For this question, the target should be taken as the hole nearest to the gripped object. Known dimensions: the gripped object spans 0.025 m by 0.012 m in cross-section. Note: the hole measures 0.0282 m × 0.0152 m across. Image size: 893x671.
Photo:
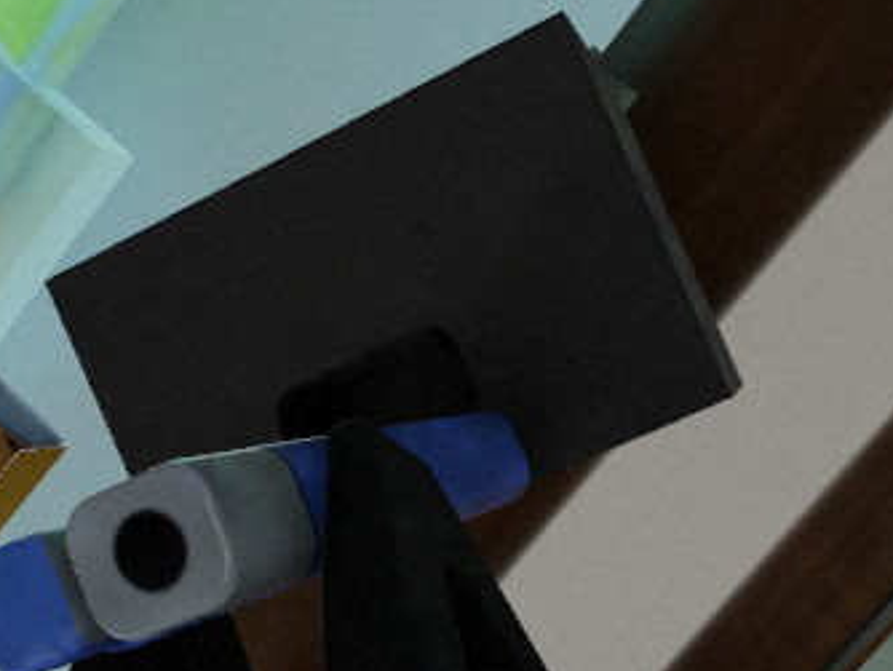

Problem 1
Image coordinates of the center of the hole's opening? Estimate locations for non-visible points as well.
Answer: (375, 407)
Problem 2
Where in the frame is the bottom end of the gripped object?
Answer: (435, 482)
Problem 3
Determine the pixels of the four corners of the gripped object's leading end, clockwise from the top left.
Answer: (336, 474), (504, 402), (539, 490), (370, 558)
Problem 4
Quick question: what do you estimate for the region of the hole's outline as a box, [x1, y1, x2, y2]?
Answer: [266, 314, 488, 496]
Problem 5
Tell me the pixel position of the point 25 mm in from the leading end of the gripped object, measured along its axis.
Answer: (364, 501)
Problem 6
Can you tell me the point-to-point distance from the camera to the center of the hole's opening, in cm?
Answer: 19.9 cm
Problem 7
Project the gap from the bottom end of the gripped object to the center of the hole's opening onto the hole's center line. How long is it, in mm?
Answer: 11.3 mm
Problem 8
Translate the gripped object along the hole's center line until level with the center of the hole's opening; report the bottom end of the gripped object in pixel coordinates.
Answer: (455, 474)
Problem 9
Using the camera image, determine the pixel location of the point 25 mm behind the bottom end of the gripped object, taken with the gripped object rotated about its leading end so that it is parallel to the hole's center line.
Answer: (384, 503)
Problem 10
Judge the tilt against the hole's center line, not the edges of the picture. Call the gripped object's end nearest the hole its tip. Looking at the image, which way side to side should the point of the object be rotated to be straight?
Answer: Left
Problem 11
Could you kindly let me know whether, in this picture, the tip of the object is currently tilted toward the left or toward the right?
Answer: The tip is tilted toward the right.
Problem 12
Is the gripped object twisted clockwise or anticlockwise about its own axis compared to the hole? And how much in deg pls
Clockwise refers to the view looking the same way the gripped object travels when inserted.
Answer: 1° clockwise
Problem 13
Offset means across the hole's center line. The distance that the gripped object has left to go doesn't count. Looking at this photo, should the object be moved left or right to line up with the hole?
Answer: It should be moved left.
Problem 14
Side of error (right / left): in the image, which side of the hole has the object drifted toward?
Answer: Right
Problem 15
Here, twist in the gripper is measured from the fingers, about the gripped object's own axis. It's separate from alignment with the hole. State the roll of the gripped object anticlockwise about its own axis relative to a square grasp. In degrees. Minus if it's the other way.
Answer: -1
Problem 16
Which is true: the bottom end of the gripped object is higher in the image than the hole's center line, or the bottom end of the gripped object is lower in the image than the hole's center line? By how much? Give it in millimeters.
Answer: 9.0 mm lower
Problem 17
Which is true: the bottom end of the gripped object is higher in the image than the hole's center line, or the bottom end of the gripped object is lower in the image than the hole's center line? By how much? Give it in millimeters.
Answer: 9.0 mm lower
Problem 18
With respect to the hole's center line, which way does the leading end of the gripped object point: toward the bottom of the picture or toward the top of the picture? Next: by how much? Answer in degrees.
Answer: 0°
